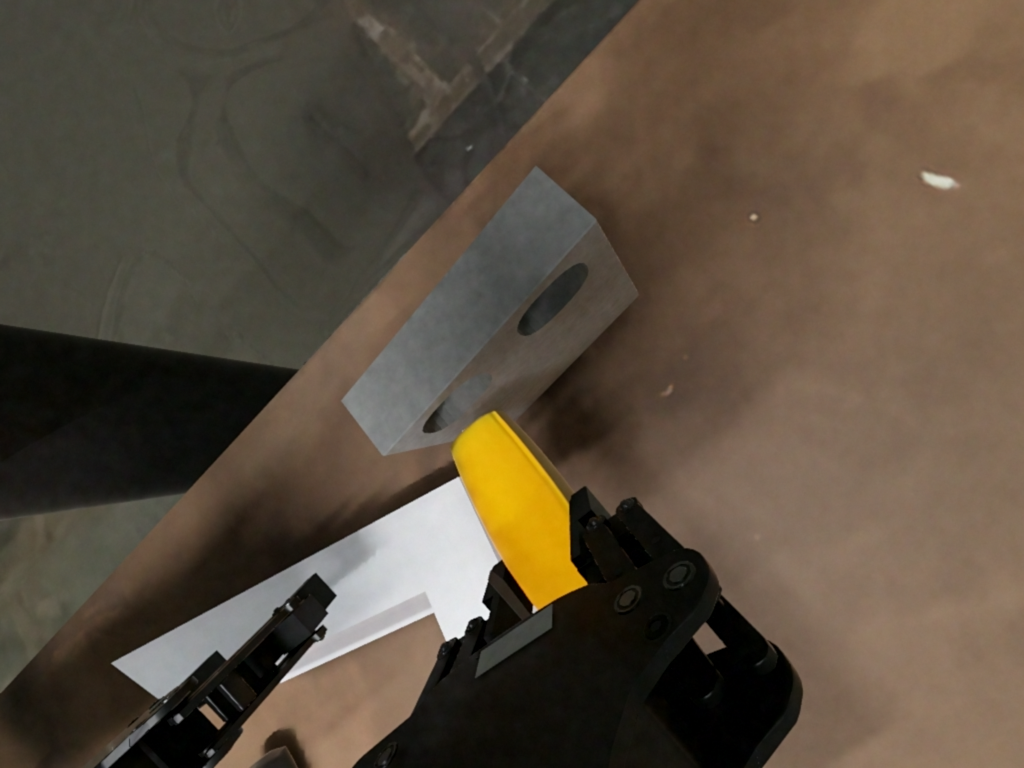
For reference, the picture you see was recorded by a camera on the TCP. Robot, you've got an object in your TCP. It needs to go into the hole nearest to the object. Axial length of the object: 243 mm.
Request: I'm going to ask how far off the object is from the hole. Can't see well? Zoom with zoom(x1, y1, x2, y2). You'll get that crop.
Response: zoom(340, 290, 640, 590)
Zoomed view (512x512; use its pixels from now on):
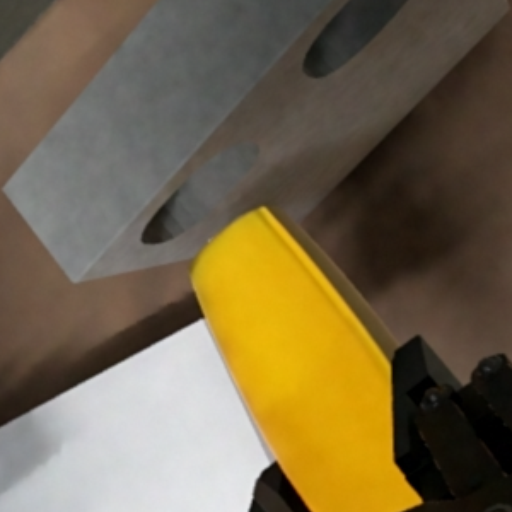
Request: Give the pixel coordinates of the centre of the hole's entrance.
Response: (201, 194)
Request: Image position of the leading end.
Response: (230, 232)
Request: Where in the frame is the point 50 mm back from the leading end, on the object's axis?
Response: (358, 430)
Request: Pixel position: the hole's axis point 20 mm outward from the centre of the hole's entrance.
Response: (259, 262)
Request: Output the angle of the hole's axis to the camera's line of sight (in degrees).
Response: 72°
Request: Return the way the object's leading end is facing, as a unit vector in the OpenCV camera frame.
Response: [-0.53, -0.74, 0.41]
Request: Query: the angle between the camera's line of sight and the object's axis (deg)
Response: 67°
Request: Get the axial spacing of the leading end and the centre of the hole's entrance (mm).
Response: 9.4 mm
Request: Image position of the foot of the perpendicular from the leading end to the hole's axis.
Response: (228, 226)
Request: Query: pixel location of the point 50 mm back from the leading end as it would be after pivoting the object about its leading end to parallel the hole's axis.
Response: (382, 412)
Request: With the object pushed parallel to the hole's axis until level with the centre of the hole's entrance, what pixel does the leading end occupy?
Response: (204, 201)
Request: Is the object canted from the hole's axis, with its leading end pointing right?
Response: yes
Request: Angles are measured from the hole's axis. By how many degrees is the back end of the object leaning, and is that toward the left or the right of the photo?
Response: 7°, toward the left.
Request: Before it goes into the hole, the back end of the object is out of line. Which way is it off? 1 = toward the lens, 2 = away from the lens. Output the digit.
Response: 1
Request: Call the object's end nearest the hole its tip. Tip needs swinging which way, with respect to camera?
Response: Toward the camera.
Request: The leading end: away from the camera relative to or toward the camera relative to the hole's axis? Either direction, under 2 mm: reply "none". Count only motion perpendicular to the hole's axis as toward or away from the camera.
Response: away
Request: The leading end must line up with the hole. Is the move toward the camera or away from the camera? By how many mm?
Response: toward, 5.4 mm
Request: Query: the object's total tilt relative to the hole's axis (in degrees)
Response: 11°
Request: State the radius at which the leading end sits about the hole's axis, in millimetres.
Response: 5.4 mm
